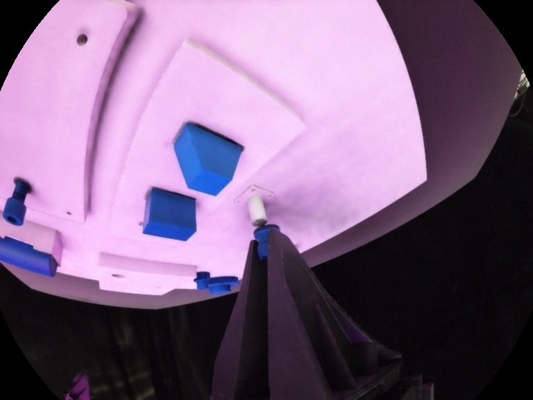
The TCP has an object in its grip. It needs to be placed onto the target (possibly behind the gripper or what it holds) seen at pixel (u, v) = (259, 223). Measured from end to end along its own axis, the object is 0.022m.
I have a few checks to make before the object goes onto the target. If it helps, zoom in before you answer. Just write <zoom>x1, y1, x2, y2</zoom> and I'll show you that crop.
<zoom>210, 180, 310, 280</zoom>
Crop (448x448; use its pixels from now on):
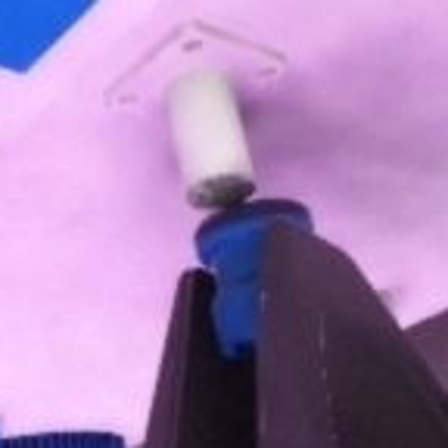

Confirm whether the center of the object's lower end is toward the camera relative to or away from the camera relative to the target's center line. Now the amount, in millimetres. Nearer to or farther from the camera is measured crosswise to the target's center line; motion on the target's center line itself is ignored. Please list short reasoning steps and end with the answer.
Leading end at [251, 223], target at [221, 194]
Gap along the axis ≈ 3.1 mm
Pushed straight on, it lands at [245, 200]
Its miss has a component of 10.8 px away from the camera
Scale that way ≈ 3.56 px/mm
Offset = 10.8 / 3.56 = 3.0 mm
So: Away, 3.0 mm

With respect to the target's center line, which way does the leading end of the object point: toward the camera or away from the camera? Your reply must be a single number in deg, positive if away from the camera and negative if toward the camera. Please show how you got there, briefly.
If it were straight, the object would be seen about 67° from end-on
It's seen about 68° from end-on
Its back end leans 68 - 67 = 1° away from the camera, so its leading end points toward the camera
So: -1

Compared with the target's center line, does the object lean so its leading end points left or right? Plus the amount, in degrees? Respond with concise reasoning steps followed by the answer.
Leading end at [251, 223]
10 mm back along its center line: [270, 302]
If it were straight, that would be at [270, 302]
The difference has a component of 0.1 px left
At about 8.84 px/mm, that's 0.1 / 8.84 = 0.0 mm
Its back end leans asin(0.0 / 10) = 0° that way
So: 0°
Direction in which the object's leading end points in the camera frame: [-0.21, -0.84, 0.50]
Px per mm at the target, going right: 8.6
